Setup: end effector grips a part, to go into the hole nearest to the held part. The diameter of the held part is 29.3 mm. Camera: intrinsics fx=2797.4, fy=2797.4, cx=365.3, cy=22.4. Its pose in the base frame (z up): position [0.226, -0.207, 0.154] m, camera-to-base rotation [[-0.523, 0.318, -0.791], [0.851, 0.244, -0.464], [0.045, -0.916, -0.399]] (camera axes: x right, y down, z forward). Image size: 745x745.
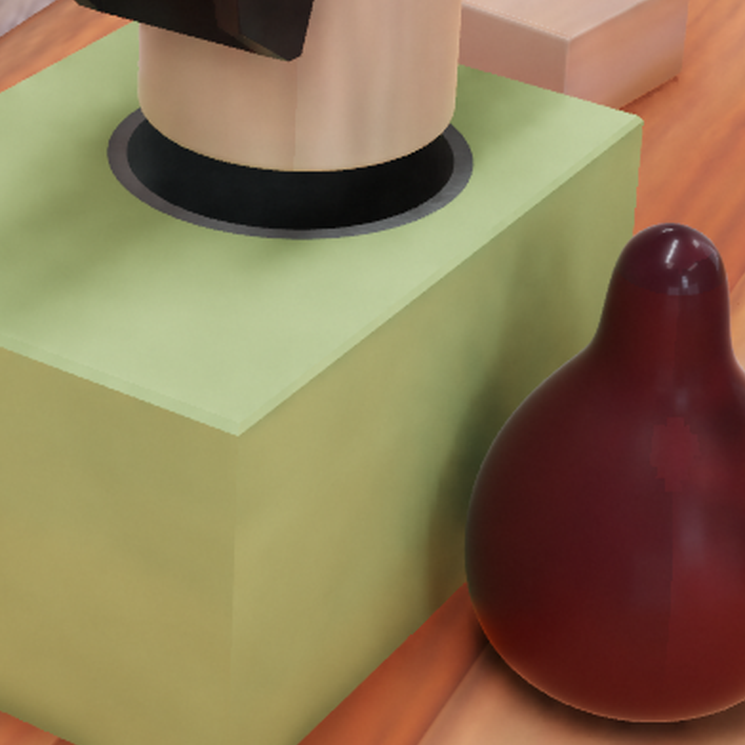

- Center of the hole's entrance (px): (290, 153)
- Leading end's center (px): (296, 103)
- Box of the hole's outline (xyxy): [126, 84, 454, 229]
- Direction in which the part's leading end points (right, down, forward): [-0.05, 0.92, 0.40]
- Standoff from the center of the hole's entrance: 6.5 mm
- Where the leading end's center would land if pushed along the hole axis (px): (294, 166)
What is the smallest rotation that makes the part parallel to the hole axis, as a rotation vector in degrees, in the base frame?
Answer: [0, 0, 0]
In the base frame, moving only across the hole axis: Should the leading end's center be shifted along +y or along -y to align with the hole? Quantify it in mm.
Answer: -y, 1.8 mm
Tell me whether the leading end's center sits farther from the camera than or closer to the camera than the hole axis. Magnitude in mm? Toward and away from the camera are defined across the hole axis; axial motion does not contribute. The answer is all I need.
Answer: Closer, 2.8 mm
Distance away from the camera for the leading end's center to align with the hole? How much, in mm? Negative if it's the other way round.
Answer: +2.8
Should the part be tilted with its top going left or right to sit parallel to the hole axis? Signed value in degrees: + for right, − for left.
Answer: 0
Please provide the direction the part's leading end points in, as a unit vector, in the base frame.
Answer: [0.00, 0.00, -1.00]
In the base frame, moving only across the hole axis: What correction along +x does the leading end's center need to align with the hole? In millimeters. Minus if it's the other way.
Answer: -2.2
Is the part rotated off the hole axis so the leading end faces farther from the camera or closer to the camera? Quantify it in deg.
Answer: 0°
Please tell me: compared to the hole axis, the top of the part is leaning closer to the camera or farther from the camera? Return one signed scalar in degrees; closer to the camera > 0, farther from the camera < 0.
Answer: 0
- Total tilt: 0°
